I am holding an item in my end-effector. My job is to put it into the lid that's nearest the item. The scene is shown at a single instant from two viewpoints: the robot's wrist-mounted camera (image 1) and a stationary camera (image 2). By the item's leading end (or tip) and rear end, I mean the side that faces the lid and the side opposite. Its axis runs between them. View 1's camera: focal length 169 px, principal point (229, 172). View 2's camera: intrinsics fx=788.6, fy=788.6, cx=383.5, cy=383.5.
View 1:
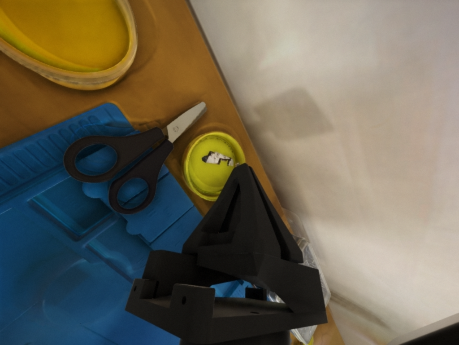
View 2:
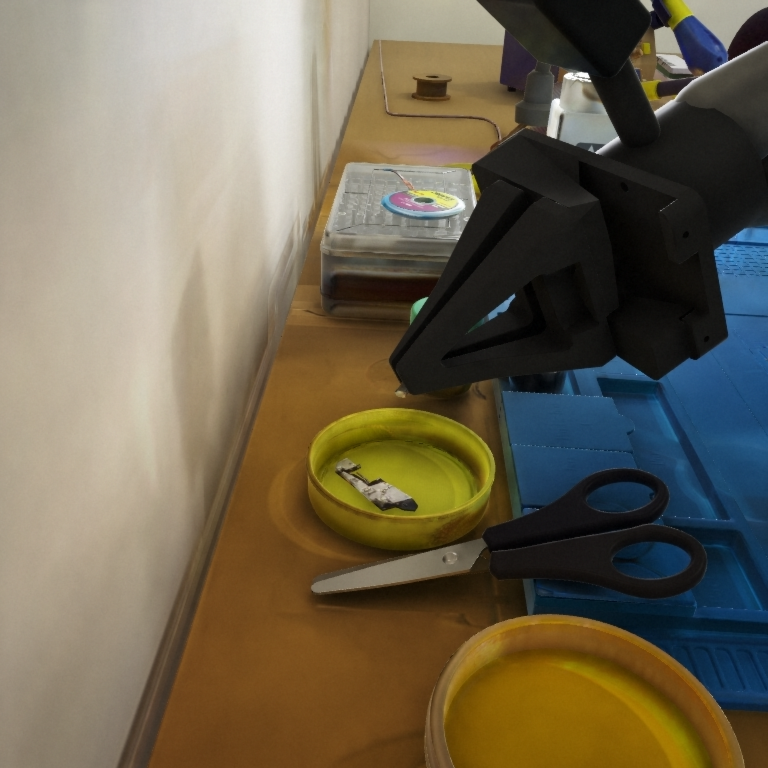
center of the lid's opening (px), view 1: (219, 166)
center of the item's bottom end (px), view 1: (236, 167)
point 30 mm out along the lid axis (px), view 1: (237, 168)
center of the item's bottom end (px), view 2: (403, 393)
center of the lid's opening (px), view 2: (400, 457)
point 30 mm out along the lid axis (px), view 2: (404, 391)
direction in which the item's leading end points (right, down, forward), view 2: [-0.05, 0.87, 0.49]
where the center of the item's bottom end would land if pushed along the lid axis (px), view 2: (399, 459)
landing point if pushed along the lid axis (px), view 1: (219, 165)
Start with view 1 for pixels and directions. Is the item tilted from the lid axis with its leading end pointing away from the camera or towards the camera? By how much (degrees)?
0 deg
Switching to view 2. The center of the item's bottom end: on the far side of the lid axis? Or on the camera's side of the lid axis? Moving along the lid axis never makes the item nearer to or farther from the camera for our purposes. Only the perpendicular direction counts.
camera's side
